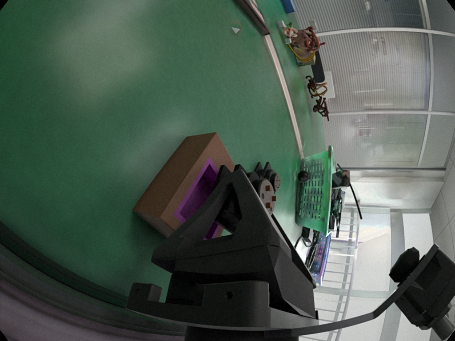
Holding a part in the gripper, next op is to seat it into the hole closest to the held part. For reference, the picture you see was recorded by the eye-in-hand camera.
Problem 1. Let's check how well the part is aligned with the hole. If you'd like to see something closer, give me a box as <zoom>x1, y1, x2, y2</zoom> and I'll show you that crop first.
<zoom>120, 120, 280, 280</zoom>
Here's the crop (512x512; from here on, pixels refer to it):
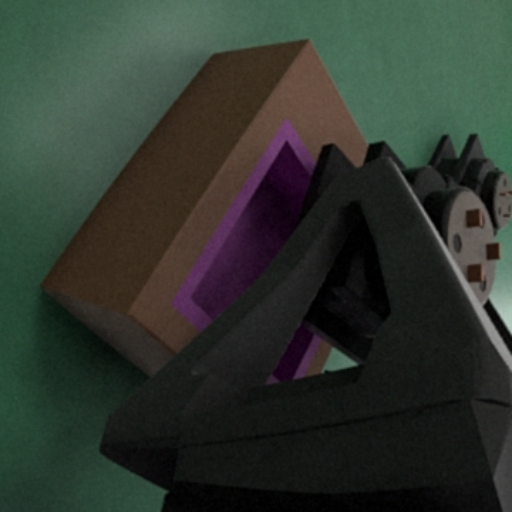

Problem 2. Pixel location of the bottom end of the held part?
(344, 260)

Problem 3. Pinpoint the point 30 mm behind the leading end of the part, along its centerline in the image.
(451, 250)

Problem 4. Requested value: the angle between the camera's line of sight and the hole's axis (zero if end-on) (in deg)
51.3°

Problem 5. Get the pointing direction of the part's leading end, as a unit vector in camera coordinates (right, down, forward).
[-0.80, 0.16, 0.57]

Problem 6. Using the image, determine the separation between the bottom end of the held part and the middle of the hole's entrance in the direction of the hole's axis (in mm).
9.4 mm

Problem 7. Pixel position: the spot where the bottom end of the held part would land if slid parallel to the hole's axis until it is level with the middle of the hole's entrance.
(314, 257)

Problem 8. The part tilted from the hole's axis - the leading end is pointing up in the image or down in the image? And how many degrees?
Down, 9.1°

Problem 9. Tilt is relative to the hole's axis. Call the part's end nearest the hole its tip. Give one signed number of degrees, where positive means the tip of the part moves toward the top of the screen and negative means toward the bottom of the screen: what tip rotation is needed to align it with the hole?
9.1

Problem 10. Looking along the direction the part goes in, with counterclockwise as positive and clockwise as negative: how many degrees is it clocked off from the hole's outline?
6.0°

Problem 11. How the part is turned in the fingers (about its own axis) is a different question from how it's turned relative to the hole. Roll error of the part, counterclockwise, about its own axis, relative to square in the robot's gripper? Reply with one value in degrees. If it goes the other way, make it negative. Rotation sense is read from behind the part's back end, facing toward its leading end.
6.1

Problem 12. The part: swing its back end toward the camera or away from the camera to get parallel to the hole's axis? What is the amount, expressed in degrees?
Away, 3.4°

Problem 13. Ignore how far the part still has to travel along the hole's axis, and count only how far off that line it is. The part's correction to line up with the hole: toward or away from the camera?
Toward

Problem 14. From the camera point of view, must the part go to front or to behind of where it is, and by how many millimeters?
To front, 11.1 mm

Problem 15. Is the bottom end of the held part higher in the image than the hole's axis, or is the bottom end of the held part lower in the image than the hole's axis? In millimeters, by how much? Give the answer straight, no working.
Higher, 3.8 mm

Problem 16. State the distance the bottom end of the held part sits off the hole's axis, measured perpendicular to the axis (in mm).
11.7 mm
